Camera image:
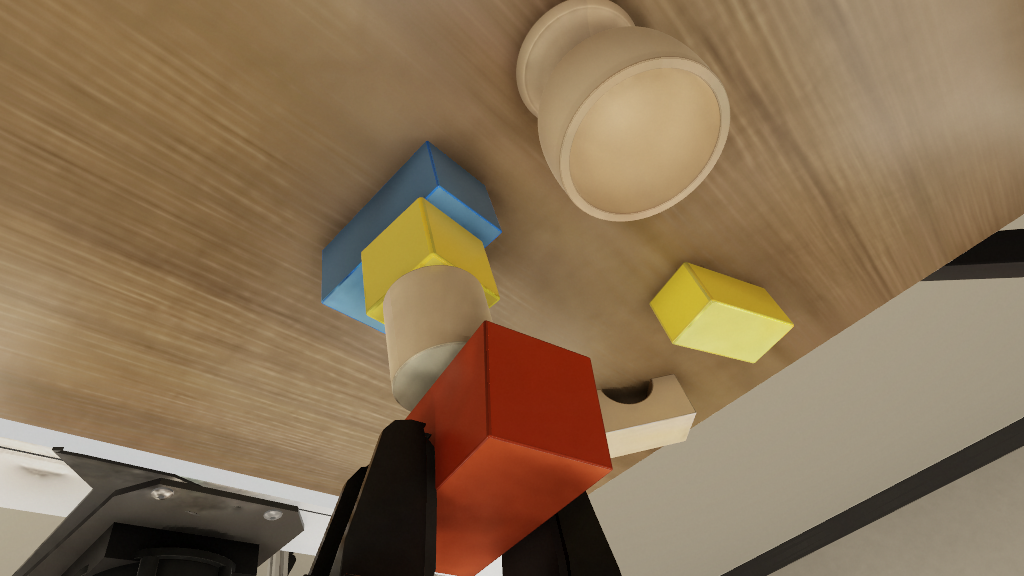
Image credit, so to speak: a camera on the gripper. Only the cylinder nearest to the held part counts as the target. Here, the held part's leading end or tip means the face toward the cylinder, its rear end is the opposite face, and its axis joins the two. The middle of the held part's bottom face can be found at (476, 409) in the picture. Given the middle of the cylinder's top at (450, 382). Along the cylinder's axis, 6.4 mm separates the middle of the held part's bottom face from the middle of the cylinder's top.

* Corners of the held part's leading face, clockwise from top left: (483, 318), (592, 357), (471, 475), (377, 453)
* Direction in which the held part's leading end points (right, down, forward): [-0.07, -0.68, 0.73]
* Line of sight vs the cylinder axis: 52°
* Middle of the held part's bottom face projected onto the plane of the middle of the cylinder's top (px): (471, 389)
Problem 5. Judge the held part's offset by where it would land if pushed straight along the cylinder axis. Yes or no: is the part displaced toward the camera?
No
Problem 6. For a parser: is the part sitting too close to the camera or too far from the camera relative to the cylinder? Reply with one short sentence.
It is too far from the camera.
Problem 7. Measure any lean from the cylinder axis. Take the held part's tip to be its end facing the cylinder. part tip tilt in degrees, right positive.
10
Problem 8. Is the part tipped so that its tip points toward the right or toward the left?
Its tip points toward the right.
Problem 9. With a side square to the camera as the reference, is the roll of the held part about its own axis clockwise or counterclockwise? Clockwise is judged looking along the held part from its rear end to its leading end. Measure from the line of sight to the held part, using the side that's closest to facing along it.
Clockwise
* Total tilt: 10°
